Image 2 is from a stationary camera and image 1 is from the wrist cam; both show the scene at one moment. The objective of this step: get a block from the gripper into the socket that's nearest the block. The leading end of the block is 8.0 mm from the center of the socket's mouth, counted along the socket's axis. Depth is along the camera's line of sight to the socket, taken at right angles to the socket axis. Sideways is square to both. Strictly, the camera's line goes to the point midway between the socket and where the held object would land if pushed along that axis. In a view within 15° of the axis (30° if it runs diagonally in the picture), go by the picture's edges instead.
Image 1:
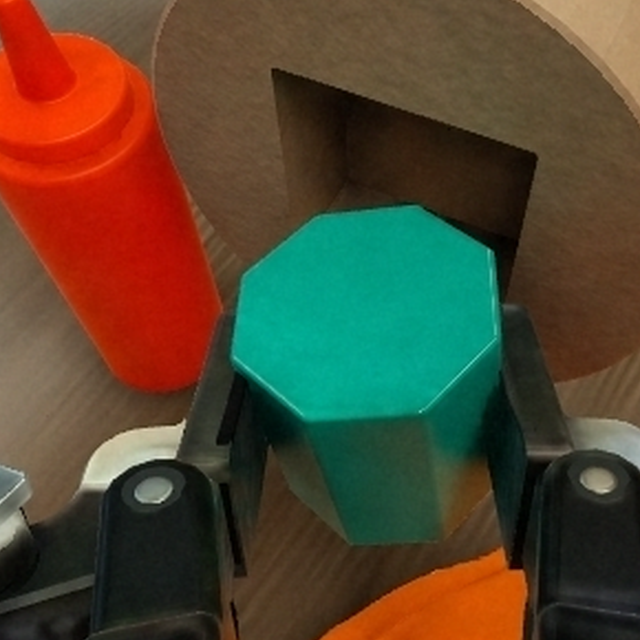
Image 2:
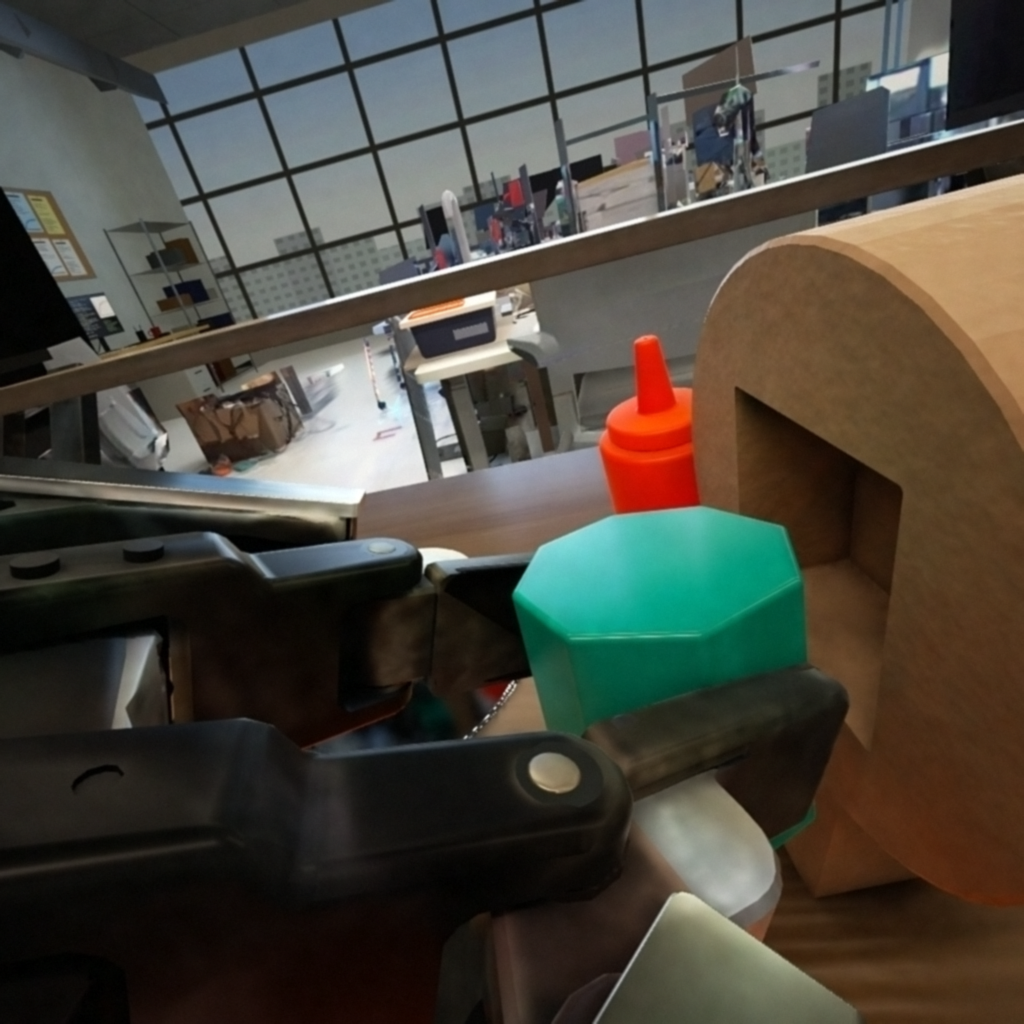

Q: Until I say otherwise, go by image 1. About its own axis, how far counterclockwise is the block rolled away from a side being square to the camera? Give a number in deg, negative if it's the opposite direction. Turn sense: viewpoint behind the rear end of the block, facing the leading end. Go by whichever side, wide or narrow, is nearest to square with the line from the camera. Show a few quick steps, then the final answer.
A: Across its leading end, its midline runs from (329, 298) to (435, 288)
Square to the camera, that would run from (329, 295) to (435, 291)
So it's rolled about 6° counterclockwise
Final answer: +6

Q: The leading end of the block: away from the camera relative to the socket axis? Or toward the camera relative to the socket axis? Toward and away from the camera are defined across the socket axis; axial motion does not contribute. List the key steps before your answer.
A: Image 1: leading end at (382, 293), socket at (396, 215)
Image 2: leading end at (751, 621), socket at (796, 552)
Let g be the gap along the axis, d the offset away from image 1's camera, and s the offset to the right in image 1
s ≈ 4.6 mm
In image 1 it looks 12.6 mm out along the axis: 0.78 g + 0.62 d - 0.01 s = 12.6
In image 2 it looks 9.4 mm across the axis (down is positive): 0.54 d + 0.84 s = 9.4
Solving: g = 8.1 mm, d = 10.3 mm
Final answer: Away

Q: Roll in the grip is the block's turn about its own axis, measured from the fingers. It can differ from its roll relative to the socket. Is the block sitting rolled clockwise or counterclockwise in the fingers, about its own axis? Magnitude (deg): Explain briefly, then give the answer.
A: Across its leading end, its midline runs from (329, 298) to (435, 288)
Square in the fingers, that would run from (329, 294) to (435, 292)
So it's rolled about 7° counterclockwise
Final answer: Counterclockwise, 7°

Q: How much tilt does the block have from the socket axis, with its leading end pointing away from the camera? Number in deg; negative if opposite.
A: +13

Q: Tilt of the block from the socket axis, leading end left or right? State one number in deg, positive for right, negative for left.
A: -23

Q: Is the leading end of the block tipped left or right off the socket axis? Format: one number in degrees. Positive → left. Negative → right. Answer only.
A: +23

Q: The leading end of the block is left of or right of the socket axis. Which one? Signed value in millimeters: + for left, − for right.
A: -4.6

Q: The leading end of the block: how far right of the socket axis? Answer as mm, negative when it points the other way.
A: +4.6

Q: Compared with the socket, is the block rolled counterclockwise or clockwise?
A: Counterclockwise

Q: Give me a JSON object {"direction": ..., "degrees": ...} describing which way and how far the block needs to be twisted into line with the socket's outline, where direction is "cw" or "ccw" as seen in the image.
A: {"direction": "cw", "degrees": 8}
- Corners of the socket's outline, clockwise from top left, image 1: (270, 66), (539, 153), (497, 334), (296, 258)
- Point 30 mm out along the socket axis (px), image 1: (313, 353)
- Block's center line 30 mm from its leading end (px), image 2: (611, 709)
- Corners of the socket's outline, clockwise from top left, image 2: (734, 384), (903, 487), (870, 754), (742, 585)
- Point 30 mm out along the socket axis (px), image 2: (611, 595)
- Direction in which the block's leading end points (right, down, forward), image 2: [0.86, -0.35, 0.38]
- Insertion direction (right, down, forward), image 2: [0.97, -0.24, -0.05]
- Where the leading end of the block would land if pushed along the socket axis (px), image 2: (798, 611)
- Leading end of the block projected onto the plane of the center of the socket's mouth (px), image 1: (401, 260)

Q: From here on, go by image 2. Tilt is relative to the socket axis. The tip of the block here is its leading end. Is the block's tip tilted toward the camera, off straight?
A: No.

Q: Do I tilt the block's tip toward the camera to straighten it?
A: Yes.
